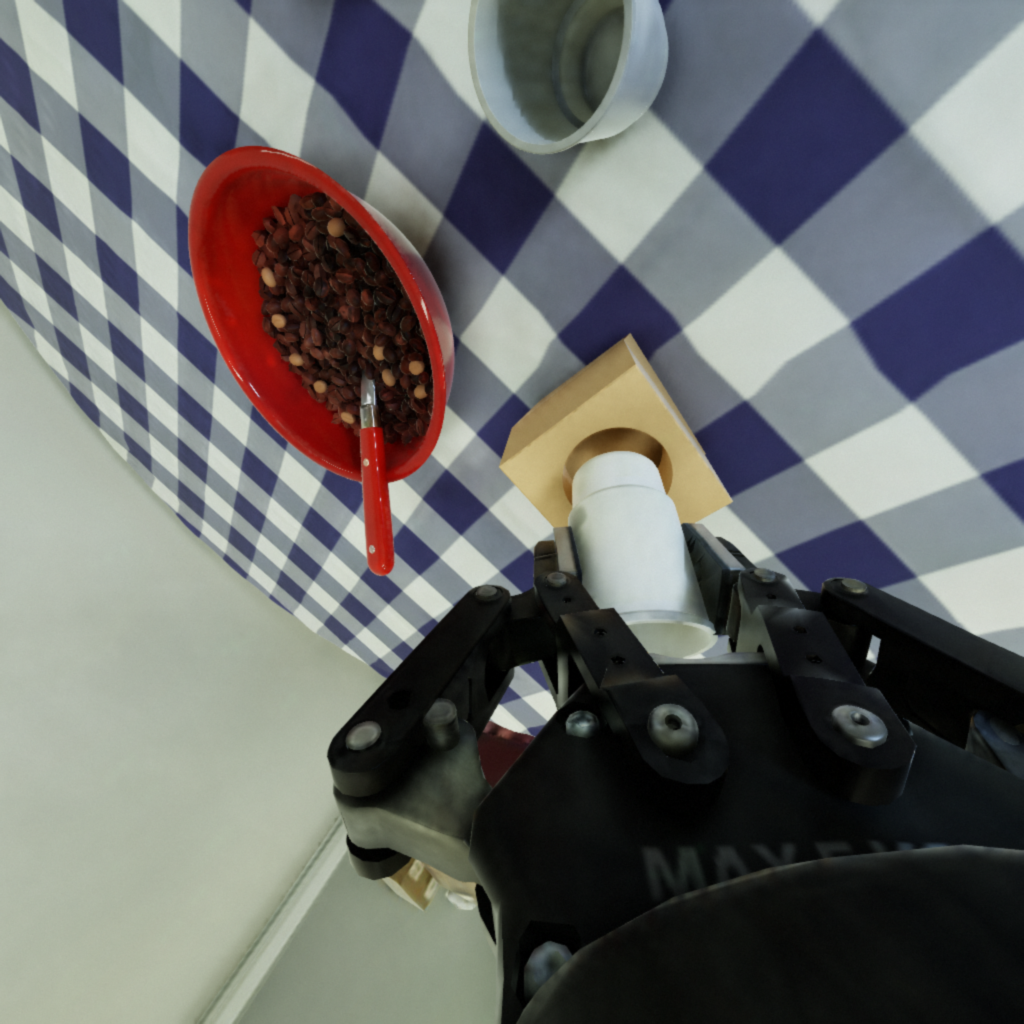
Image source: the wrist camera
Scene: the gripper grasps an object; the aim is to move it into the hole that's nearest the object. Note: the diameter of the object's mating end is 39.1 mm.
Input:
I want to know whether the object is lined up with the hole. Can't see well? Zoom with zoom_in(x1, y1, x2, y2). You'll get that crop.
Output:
zoom_in(390, 300, 800, 710)
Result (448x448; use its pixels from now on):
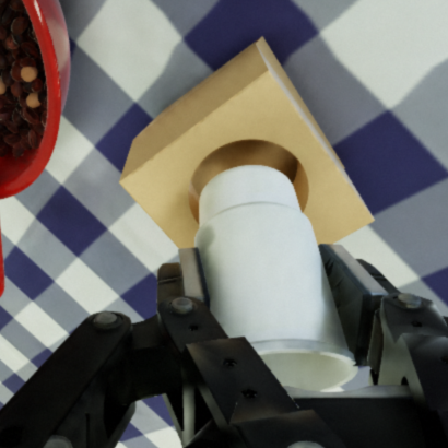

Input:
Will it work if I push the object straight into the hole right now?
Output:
No. Swing the object's rear end 26 degrees toward the camera, pivoting on its leading end. Shift the object 6 mm away from the camera. Then push it straight in.

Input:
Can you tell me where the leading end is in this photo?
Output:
(244, 189)

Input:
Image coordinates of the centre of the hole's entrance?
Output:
(247, 195)

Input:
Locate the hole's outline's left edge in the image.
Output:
(189, 205)

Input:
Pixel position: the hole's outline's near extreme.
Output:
(238, 140)

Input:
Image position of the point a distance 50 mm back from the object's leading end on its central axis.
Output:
(264, 317)

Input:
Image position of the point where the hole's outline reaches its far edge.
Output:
(255, 244)

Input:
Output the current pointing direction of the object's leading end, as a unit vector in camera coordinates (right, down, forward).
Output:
[0.00, -0.83, 0.56]

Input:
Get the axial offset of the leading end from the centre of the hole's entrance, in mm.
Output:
6 mm

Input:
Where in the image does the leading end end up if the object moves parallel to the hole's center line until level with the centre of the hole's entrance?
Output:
(243, 181)

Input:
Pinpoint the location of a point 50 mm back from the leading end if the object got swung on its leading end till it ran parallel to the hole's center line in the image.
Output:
(257, 267)
